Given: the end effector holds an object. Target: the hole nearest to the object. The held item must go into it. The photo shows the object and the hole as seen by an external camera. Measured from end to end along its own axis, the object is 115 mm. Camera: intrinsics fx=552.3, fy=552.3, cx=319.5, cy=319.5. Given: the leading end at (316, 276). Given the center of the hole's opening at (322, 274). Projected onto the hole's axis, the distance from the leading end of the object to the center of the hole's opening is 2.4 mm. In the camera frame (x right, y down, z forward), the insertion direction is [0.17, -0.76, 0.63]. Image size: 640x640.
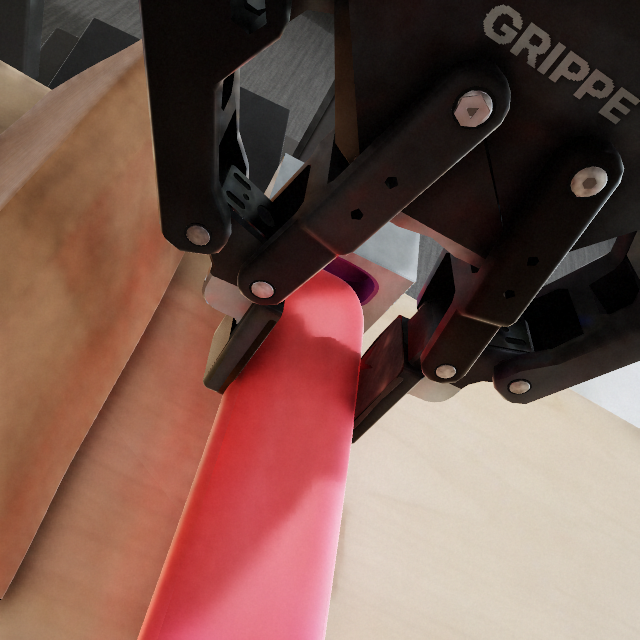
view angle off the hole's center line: 46°
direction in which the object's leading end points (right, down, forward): [0.18, -0.81, 0.56]
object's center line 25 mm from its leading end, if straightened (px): (302, 334)
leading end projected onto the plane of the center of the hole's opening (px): (317, 271)

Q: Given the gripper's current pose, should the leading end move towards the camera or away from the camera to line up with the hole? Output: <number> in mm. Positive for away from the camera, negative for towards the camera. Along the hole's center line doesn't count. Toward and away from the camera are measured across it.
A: 0.7

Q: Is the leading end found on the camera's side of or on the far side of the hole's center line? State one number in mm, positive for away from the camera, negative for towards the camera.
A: -0.7

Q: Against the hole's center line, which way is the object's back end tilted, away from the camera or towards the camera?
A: away
